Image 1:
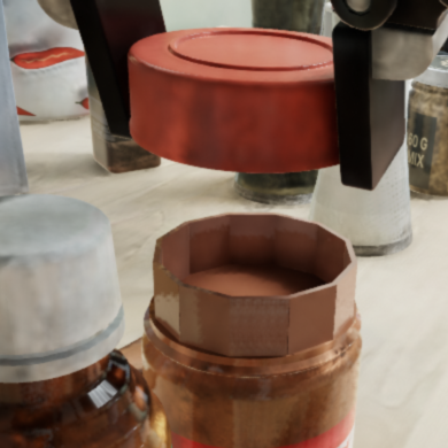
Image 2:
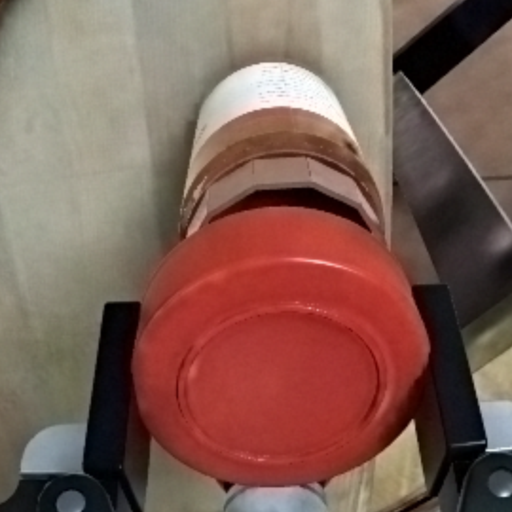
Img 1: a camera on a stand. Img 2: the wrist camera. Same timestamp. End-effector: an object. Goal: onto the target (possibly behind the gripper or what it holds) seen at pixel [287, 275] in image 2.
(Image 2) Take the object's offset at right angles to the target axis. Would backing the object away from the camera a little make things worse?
No
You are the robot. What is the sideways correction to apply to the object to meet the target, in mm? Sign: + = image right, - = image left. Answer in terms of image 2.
+3.3 mm
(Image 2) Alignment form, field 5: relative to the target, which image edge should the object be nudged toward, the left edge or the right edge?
Right edge
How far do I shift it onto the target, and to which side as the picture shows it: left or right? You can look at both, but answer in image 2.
3.3 mm to the right
